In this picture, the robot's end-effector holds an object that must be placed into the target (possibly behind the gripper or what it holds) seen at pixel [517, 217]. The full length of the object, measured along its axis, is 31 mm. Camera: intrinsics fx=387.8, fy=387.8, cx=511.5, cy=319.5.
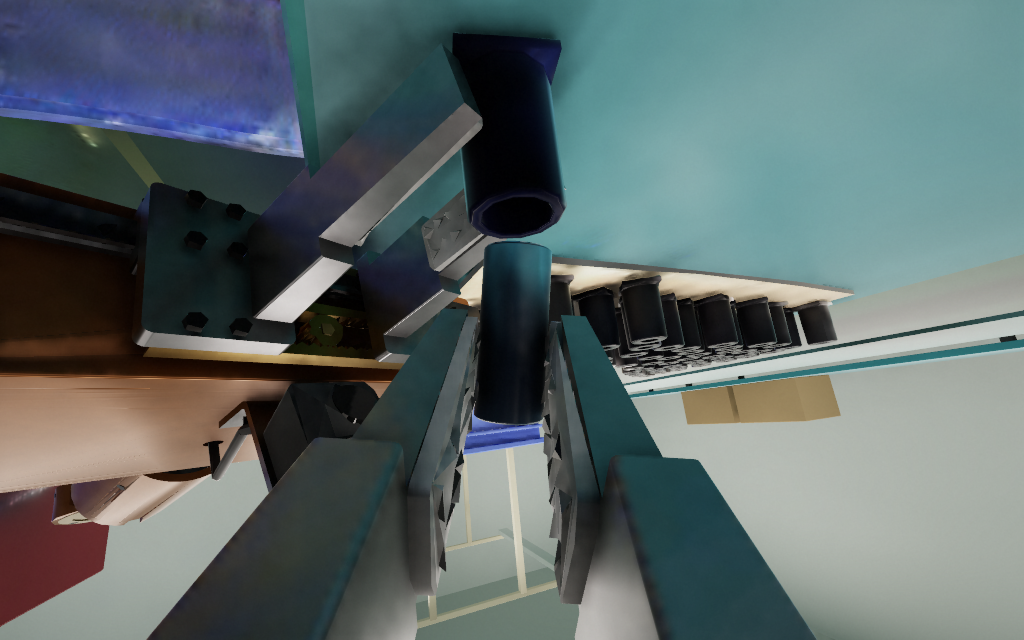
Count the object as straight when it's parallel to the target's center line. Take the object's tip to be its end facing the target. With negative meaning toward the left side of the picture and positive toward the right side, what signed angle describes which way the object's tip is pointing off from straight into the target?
+10°
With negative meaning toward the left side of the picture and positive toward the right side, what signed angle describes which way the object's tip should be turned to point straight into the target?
-10°
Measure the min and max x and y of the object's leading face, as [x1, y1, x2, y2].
[484, 239, 552, 256]
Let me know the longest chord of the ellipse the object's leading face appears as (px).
68 px
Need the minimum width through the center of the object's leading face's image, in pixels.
16 px
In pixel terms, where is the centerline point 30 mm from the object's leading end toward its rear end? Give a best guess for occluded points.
[508, 412]
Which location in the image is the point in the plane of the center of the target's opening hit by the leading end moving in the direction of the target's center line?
[514, 215]
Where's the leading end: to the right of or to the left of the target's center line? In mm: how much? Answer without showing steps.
left, 0.5 mm
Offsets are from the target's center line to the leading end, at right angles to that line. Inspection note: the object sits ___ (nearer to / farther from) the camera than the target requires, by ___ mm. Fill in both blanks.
Nearer to, 1.1 mm
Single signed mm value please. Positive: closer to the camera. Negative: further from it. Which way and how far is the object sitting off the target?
1.1
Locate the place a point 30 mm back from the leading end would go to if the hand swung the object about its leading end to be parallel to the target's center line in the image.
[537, 414]
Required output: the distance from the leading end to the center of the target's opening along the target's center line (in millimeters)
7.0 mm
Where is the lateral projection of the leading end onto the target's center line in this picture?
[521, 251]
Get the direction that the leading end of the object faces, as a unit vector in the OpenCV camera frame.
[0.06, -1.00, 0.06]
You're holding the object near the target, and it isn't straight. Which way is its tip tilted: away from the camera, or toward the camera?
toward
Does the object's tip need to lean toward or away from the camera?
It needs to lean away from the camera.
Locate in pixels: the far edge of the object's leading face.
[520, 256]
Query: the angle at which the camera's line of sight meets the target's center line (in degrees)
61°
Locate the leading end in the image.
[518, 249]
